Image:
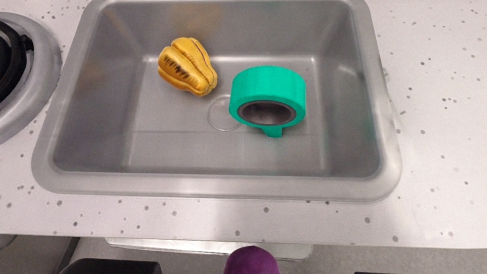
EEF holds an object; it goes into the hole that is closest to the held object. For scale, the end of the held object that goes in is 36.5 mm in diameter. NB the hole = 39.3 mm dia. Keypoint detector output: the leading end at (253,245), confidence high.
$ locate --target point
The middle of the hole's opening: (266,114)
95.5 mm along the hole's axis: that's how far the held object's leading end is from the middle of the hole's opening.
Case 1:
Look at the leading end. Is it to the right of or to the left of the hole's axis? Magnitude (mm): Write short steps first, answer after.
Leading end at (253,245), hole at (266,114)
Gap along the axis ≈ 95.5 mm
Pushed straight in, it lands at (263,113)
Its miss has a component of 2.7 px left
Scale that way ≈ 1.25 px/mm
Offset = 2.7 / 1.25 = 2.2 mm
Answer: 2.2 mm left
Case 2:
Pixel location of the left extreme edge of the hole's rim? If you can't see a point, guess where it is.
(241,112)
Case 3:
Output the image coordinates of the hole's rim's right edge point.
(291,116)
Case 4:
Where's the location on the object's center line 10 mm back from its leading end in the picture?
(252,262)
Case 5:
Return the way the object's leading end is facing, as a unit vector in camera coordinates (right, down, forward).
[0.09, -0.94, 0.32]
